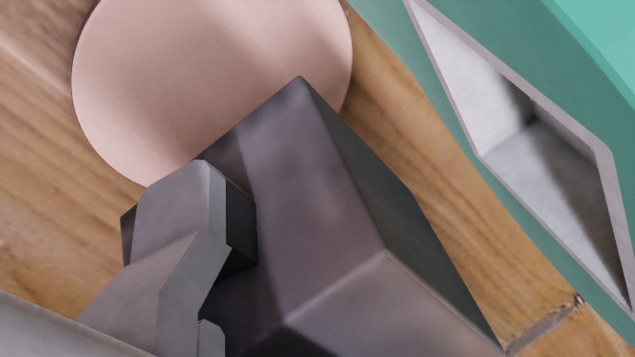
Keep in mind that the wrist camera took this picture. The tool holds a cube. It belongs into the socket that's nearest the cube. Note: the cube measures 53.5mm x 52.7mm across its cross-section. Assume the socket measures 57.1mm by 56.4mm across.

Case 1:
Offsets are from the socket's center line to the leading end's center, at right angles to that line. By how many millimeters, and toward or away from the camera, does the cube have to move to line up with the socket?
3.0 mm toward the camera.

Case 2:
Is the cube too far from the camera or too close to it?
Too far from the camera, by 3.0 mm.

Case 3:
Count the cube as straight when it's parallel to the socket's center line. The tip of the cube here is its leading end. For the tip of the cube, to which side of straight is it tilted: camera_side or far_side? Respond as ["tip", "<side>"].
["tip", "camera_side"]

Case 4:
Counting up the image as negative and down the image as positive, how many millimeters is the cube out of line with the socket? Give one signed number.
-3.5 mm

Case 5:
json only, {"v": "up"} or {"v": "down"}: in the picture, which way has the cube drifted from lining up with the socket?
{"v": "up"}
